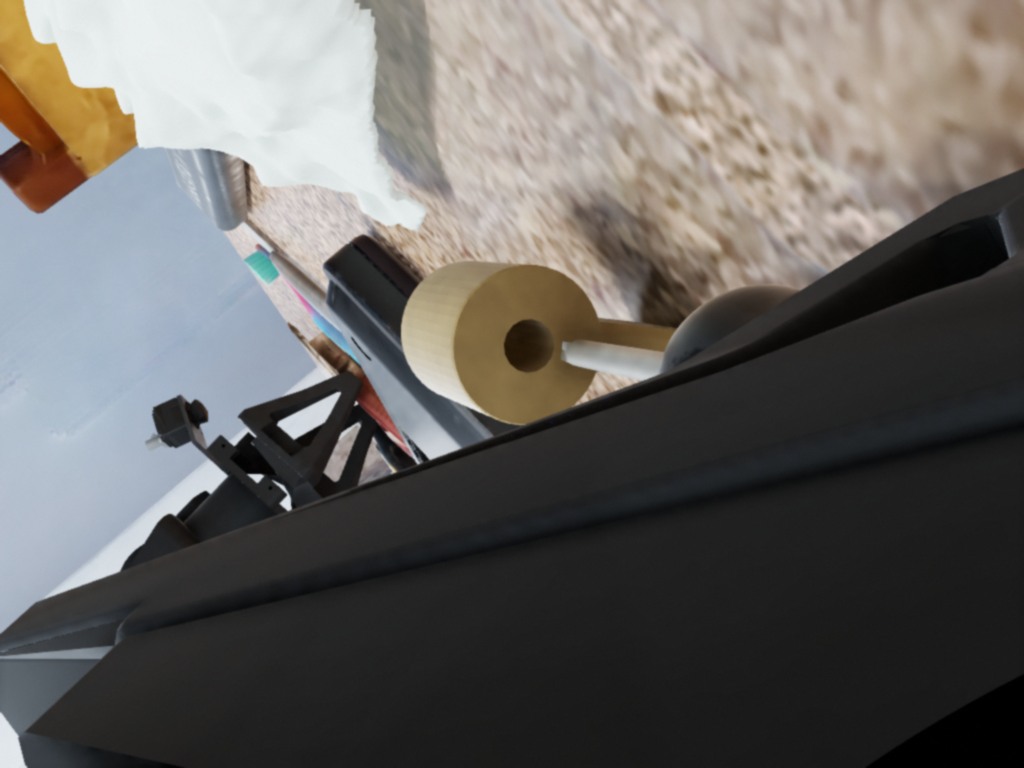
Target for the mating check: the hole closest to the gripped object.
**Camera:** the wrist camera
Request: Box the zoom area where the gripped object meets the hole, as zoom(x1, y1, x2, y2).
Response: zoom(450, 250, 660, 460)
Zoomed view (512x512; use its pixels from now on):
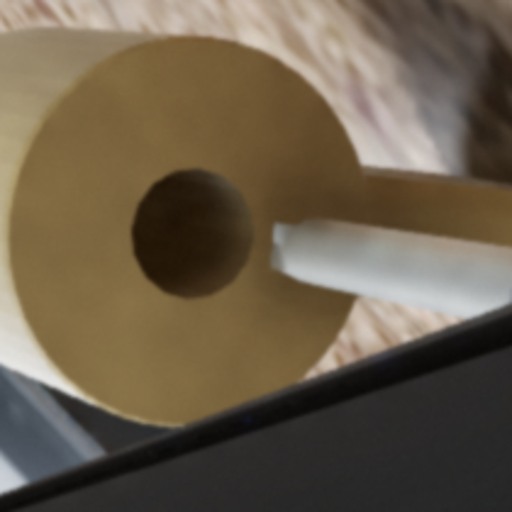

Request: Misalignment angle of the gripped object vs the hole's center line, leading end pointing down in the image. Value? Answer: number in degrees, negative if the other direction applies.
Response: 1

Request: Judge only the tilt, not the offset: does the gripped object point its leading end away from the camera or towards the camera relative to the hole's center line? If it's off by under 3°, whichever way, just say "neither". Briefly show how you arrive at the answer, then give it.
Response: Leading end at [278, 244]
30 mm back along its center line: [399, 266]
If it were straight, that would be at [441, 282]
The difference has a component of 43.2 px towards the camera
At about 12.96 px/mm, that's 43.2 / 12.96 = 3.3 mm
Its tail end leans asin(3.3 / 30) = 6° that way, so its leading end points away from the camera
So: Away

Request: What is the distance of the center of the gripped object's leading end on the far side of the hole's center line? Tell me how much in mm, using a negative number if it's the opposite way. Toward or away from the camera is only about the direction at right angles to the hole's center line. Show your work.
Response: Leading end at [278, 244], hole at [192, 233]
Gap along the axis ≈ 1.9 mm
Pushed straight in, it lands at [269, 241]
Its miss has a component of 76.2 px away from the camera
Scale that way ≈ 11.63 px/mm
Offset = 76.2 / 11.63 = 6.6 mm
So: 6.6
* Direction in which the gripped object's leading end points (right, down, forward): [-0.24, -0.08, 0.97]
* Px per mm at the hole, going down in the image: 12.6
